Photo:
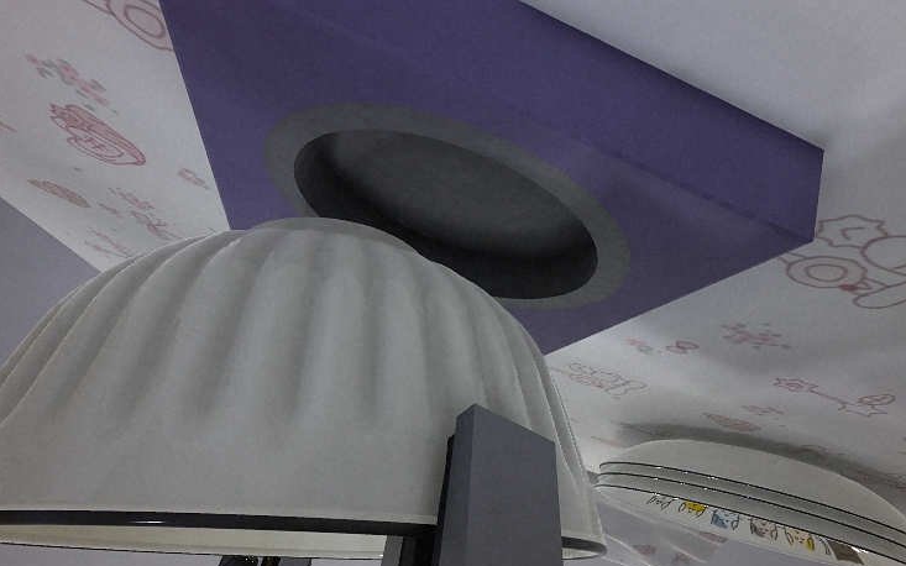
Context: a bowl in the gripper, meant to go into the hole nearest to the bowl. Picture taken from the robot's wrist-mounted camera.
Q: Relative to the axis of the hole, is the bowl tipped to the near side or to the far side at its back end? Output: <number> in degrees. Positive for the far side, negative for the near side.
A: -9.6
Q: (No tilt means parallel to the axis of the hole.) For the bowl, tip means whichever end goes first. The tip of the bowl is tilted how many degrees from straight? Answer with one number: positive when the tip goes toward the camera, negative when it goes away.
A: -9.6°
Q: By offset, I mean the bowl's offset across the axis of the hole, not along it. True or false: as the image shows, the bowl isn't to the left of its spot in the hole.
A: False
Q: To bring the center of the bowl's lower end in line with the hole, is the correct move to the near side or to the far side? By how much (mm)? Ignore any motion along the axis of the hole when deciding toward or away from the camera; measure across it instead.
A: 11.0 mm to the far side
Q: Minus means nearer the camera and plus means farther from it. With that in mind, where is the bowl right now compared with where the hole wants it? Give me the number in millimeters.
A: -11.0 mm
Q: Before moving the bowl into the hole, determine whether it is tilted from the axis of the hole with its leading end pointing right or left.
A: left
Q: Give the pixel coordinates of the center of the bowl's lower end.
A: (333, 269)
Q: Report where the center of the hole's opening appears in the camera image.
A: (443, 231)
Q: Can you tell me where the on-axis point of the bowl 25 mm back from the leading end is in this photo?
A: (320, 367)
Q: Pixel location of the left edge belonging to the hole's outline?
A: (293, 170)
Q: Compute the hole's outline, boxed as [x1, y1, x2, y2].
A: [293, 129, 598, 299]
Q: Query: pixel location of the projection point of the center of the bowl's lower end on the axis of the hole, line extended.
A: (414, 313)
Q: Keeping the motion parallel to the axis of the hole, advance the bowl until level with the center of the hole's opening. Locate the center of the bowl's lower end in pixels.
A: (370, 182)
